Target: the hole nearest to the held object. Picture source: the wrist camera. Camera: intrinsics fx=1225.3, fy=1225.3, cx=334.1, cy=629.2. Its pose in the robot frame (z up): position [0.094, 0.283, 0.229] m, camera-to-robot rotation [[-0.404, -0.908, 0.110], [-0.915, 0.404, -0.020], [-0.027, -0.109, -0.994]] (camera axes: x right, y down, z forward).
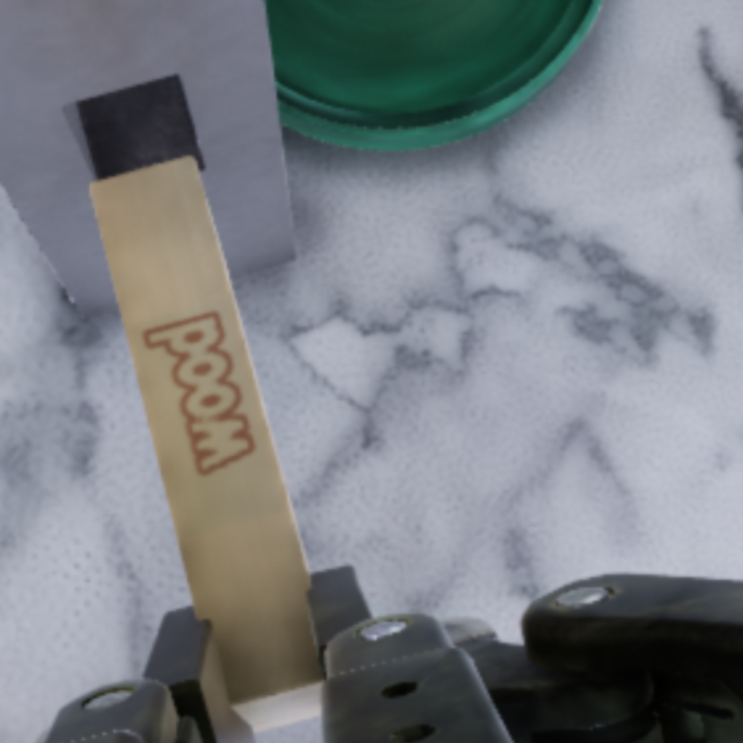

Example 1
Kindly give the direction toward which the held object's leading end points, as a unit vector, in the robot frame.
[0.98, -0.15, -0.11]
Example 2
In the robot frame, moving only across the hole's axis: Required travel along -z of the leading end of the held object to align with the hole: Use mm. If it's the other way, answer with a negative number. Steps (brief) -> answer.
Move right ≈ 0.1 mm, along [-0.14, -0.99, -0.05]
Move farther from the camera ≈ 2.9 mm, along [0.01, 0.04, -1.00]
z: 0.1 × -0.05 + 2.9 × -1.0 = -2.9 mm
Final answer: 2.9
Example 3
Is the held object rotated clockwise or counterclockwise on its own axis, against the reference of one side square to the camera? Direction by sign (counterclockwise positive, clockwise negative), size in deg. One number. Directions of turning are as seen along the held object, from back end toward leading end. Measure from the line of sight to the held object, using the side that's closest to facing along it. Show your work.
Across its leading end, its midline runs from [109, 231] to [208, 203]
Square to the camera, that would run from [109, 229] to [208, 205]
So it's rolled about 3° counterclockwise
Final answer: 3
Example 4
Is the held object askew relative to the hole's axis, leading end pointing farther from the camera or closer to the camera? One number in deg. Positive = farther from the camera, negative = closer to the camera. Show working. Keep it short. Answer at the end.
If it were straight, the held object would be seen about 64° from end-on
It's seen about 57° from end-on
Its back end leans 64 - 57 = 7° closer to the camera, so its leading end points farther from the camera
Final answer: 7
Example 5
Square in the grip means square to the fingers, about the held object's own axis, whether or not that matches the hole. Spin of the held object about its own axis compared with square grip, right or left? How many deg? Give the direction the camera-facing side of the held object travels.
0 deg
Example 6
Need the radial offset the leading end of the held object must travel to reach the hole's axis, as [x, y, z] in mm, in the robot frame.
[0.0, 0.0, -2.9]
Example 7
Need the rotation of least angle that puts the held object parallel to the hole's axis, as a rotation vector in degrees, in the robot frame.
[-1, -6, 0]
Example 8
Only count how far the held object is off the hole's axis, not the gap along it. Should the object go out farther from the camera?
Yes
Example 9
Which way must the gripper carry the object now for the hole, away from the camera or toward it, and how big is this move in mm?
Away from the camera, 2.9 mm.
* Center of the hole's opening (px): [138, 140]
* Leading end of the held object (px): [159, 217]
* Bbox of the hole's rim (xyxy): [60, 72, 205, 198]
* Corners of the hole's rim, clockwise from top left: [60, 106], [180, 72], [205, 169], [102, 198]
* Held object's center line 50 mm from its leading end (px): [242, 536]
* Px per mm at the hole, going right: 6.8
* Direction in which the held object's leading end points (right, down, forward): [-0.26, -0.94, 0.22]
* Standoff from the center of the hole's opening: 13.8 mm
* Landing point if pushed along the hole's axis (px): [135, 130]
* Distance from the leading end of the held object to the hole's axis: 2.9 mm
